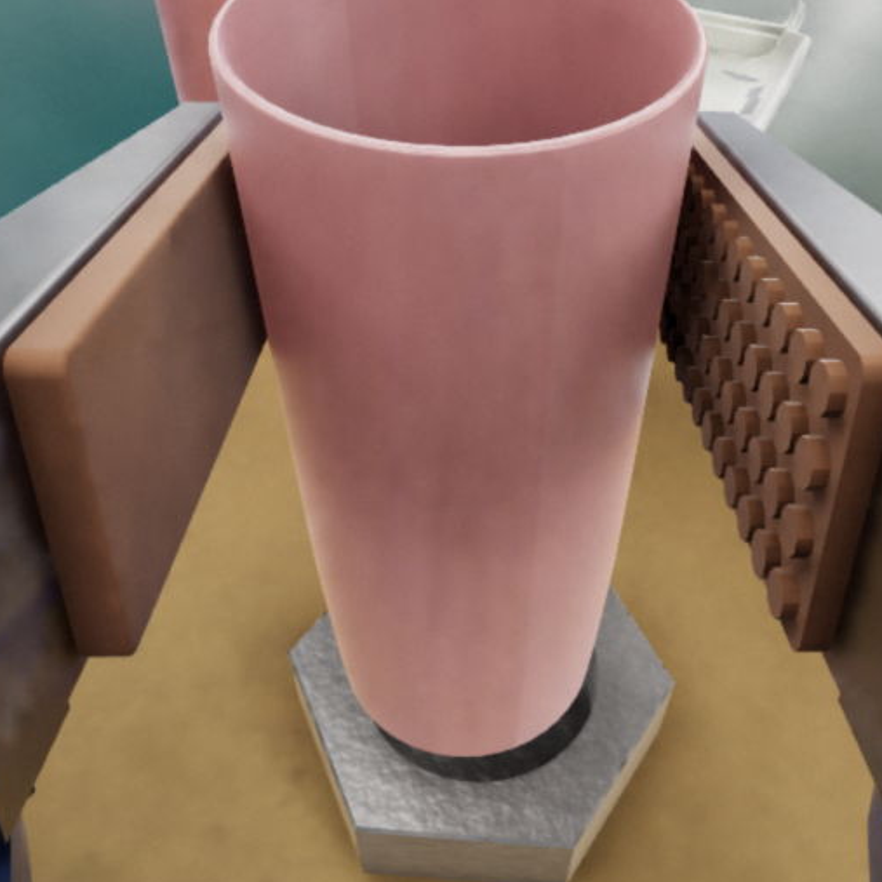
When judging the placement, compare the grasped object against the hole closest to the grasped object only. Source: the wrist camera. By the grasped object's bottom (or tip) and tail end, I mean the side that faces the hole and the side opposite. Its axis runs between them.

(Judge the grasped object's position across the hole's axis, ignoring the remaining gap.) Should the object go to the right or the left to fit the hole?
It should go to the right.

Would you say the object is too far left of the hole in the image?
Yes

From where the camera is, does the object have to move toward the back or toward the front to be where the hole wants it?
back
